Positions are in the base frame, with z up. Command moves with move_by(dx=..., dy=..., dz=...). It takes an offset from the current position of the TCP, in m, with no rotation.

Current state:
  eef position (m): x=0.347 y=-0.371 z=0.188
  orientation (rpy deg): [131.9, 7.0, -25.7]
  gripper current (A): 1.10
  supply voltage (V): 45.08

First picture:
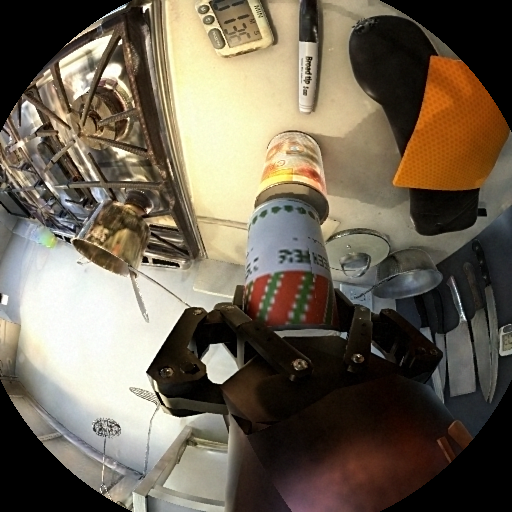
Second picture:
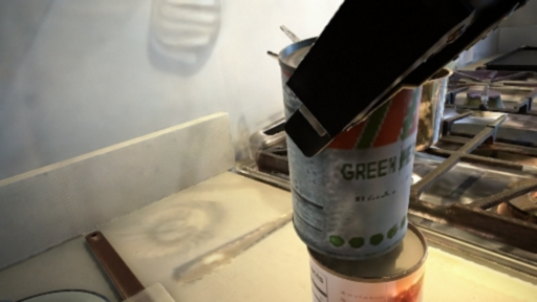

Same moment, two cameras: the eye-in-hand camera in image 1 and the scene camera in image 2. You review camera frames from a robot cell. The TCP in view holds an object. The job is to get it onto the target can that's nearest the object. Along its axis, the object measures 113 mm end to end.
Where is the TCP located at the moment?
x=0.347 y=-0.371 z=0.188
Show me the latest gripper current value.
1.10 A
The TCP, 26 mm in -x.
move_by(dx=-0.026, dy=0.000, dz=0.000)
